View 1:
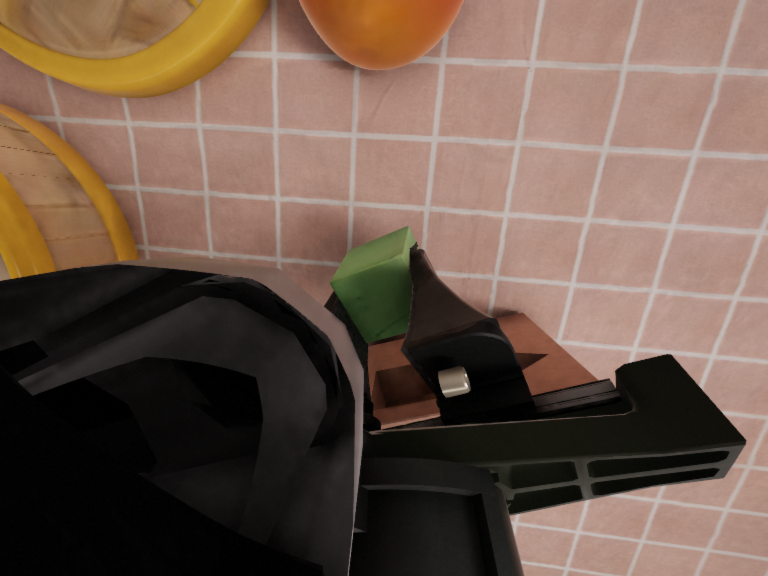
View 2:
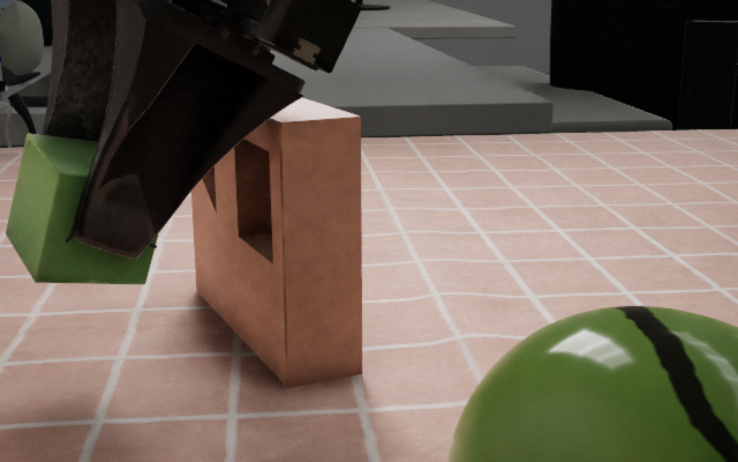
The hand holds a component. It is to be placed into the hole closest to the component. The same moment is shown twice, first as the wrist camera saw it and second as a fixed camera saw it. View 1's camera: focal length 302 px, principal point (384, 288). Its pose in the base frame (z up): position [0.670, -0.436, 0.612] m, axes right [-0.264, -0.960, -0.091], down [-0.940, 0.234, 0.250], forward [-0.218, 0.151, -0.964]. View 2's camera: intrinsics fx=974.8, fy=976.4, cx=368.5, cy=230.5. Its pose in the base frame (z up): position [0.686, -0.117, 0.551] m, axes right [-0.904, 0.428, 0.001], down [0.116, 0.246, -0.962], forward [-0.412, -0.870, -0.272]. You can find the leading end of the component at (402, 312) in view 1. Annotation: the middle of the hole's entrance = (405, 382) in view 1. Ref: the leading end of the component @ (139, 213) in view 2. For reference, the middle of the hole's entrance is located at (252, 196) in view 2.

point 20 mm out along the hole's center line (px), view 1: (395, 347)
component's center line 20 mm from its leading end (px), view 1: (384, 279)
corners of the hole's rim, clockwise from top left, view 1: (376, 371), (437, 358), (444, 397), (367, 411)
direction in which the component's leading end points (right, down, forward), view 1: [0.44, 0.80, 0.41]
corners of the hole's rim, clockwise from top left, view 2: (233, 134), (269, 151), (273, 264), (238, 236)
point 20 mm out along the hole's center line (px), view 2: (192, 203)
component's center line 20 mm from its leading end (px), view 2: (78, 207)
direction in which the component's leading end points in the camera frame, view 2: [0.79, 0.08, 0.61]
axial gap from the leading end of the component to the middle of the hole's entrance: 35.6 mm
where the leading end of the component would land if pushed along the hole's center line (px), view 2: (245, 201)
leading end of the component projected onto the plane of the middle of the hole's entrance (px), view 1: (420, 376)

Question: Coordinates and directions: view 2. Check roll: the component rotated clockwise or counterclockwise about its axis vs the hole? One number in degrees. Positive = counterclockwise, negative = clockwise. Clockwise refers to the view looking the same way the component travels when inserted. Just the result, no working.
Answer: -11

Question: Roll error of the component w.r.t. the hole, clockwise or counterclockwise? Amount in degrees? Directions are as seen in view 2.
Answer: 11° clockwise

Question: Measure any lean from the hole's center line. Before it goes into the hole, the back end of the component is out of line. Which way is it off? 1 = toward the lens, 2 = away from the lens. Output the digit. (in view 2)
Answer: 1

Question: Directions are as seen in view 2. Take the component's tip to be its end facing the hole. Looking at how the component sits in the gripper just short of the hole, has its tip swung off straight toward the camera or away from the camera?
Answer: Its tip has swung 14° away from the camera.

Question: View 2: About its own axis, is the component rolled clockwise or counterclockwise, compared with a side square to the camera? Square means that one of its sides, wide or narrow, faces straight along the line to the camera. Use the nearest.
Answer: clockwise

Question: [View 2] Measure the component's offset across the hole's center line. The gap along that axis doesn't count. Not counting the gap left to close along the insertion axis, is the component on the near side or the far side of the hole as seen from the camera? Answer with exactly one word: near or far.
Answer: far

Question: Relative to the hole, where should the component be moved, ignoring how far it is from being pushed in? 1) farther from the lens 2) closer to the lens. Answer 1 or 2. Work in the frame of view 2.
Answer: 2

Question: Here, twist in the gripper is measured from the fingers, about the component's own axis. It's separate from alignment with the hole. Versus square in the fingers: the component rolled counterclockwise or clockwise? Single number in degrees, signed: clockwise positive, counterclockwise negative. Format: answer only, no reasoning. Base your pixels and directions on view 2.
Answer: 4

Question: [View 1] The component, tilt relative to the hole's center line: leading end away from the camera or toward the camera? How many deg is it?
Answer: 13° away
